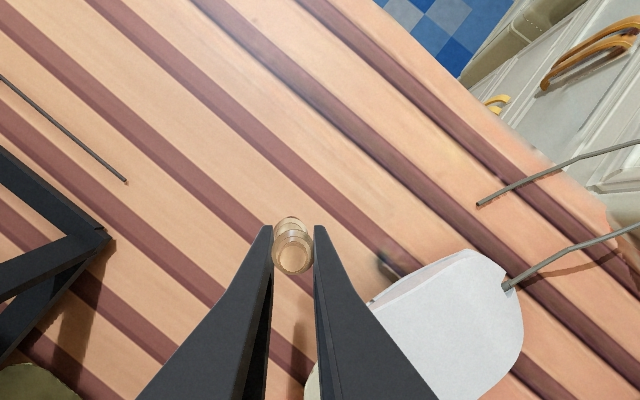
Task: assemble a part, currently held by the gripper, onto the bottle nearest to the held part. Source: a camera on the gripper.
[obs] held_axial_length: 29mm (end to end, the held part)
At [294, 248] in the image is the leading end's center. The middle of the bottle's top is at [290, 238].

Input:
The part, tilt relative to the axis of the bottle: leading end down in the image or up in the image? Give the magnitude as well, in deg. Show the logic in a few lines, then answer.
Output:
Leading end at [294, 248]
20 mm back along its center line: [293, 255]
If it were straight, that would be at [294, 256]
The difference has a component of 1.5 px up in the image
At about 3.47 px/mm, that's 1.5 / 3.47 = 0.4 mm
Its rear end leans asin(0.4 / 20) = 1° that way, so its leading end points down in the image
So: Down, 1°
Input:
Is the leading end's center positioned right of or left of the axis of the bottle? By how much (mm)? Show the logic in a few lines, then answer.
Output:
Leading end at [294, 248], bottle at [290, 238]
Gap along the axis ≈ 2.0 mm
Pushed straight on, it lands at [294, 248]
Its miss has a component of 4.3 px right
Scale that way ≈ 2.82 px/mm
Offset = 4.3 / 2.82 = 1.5 mm
So: Right, 1.5 mm
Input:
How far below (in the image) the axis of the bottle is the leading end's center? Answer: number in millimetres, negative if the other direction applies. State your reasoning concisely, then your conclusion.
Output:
Leading end at [294, 248], bottle at [290, 238]
Gap along the axis ≈ 2.0 mm
Pushed straight on, it lands at [294, 248]
Its miss has a component of 10.2 px down in the image
Scale that way ≈ 2.82 px/mm
Offset = 10.2 / 2.82 = 3.6 mm
So: 3.6
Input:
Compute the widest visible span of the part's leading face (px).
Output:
40 px
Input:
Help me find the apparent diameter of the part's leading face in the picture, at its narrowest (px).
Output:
39 px
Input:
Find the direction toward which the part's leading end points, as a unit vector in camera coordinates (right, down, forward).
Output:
[-0.06, 0.06, 1.00]
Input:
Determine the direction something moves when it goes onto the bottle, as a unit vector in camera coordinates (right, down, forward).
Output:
[-0.08, 0.04, 1.00]
